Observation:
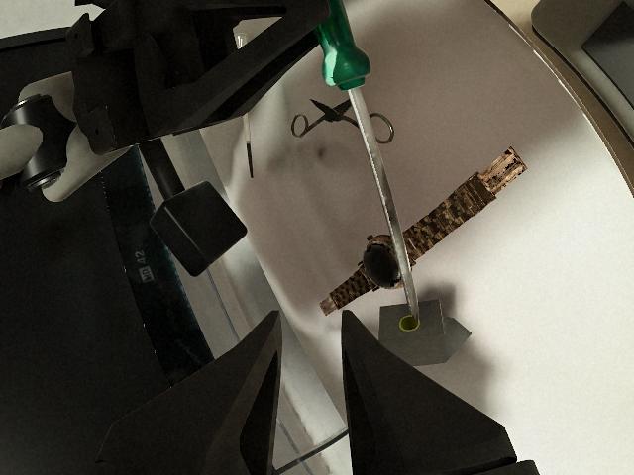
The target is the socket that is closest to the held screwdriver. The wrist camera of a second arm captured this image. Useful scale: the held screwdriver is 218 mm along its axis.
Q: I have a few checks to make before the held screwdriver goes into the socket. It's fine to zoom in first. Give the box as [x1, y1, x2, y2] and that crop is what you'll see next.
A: [360, 260, 460, 360]
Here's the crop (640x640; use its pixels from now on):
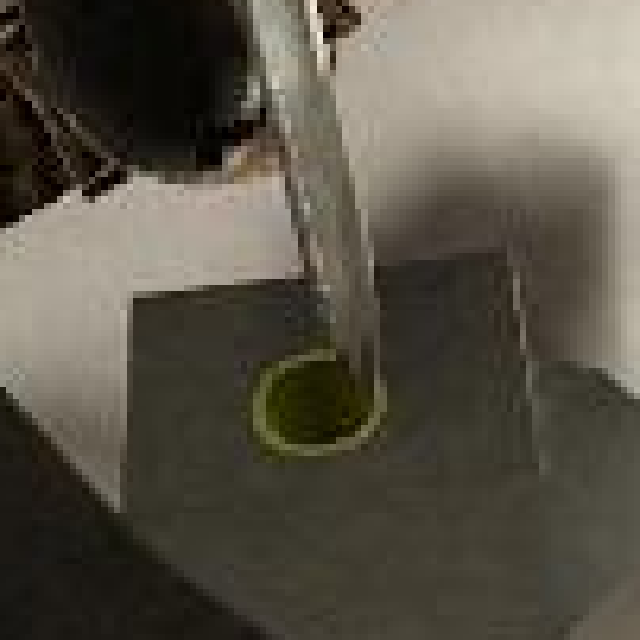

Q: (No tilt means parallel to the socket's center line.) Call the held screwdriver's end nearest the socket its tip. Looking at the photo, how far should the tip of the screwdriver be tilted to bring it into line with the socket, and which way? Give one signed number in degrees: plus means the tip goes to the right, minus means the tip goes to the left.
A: -3°

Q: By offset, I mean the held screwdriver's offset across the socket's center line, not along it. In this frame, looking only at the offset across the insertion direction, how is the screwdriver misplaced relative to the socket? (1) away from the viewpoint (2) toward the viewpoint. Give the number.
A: 2

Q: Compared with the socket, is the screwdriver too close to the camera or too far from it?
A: Too close

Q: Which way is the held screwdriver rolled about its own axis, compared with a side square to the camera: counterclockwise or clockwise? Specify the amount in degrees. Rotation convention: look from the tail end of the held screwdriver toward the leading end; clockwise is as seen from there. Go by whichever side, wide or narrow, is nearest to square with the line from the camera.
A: Can't tell exactly from this view: somewhere between 5° clockwise and 26° counterclockwise. I'd look again from closer, or from another side.

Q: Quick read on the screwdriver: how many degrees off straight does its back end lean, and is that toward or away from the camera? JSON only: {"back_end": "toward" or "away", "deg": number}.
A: {"back_end": "away", "deg": 10}

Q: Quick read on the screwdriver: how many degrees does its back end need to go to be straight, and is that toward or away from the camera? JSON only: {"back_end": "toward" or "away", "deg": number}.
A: {"back_end": "toward", "deg": 10}

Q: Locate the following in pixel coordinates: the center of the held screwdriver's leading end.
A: (367, 400)

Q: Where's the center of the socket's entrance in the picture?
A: (319, 401)

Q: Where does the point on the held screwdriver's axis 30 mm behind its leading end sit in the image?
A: (300, 101)

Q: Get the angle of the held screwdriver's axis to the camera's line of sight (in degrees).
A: 50°

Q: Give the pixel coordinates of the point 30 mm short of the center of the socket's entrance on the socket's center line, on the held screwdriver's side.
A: (275, 143)

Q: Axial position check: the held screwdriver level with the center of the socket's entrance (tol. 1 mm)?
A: Yes

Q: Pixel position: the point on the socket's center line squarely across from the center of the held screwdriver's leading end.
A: (318, 396)
